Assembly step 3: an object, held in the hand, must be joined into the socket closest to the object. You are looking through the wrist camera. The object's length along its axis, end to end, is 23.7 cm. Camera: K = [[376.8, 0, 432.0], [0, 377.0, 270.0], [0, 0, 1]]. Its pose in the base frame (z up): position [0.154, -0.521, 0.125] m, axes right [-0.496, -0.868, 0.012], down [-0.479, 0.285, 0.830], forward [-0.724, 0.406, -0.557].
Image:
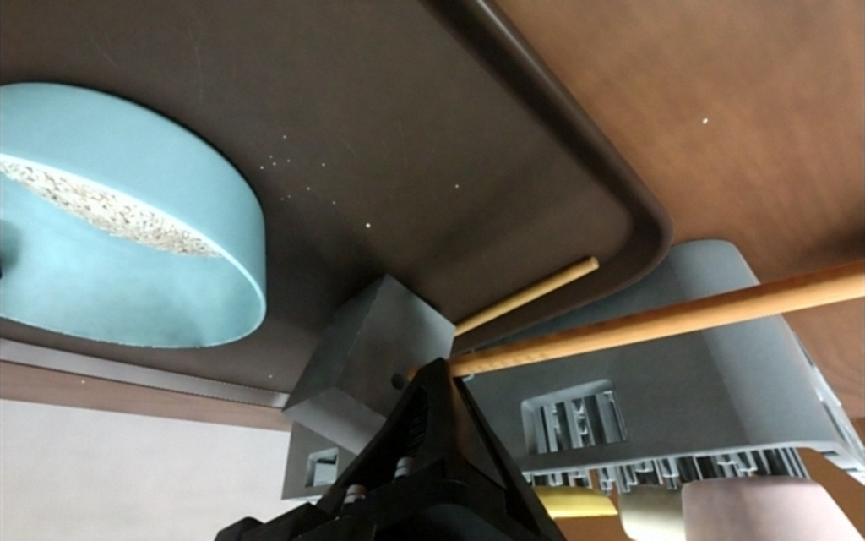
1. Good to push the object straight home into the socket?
Not yet. Tilt the object's tail end 6° toward the top of the picture and 2° away from the viewer, pivoting on its leading end. Then slide it straight in.
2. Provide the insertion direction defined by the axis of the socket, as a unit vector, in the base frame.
[-0.34, 0.94, 0.00]
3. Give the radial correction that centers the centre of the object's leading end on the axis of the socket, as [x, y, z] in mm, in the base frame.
[-0.2, -0.1, -0.3]
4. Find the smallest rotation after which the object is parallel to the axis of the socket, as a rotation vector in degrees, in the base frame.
[6, 2, 1]
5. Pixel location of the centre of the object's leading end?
(412, 376)
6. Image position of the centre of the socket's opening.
(398, 381)
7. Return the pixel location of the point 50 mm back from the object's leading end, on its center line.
(492, 358)
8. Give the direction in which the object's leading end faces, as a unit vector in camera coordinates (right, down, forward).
[-0.66, 0.32, 0.68]
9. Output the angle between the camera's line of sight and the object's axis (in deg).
40°
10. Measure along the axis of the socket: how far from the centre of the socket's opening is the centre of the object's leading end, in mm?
12.0 mm
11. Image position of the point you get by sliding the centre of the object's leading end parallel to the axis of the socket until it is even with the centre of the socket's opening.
(397, 382)
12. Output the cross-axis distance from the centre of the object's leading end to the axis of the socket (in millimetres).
0.4 mm
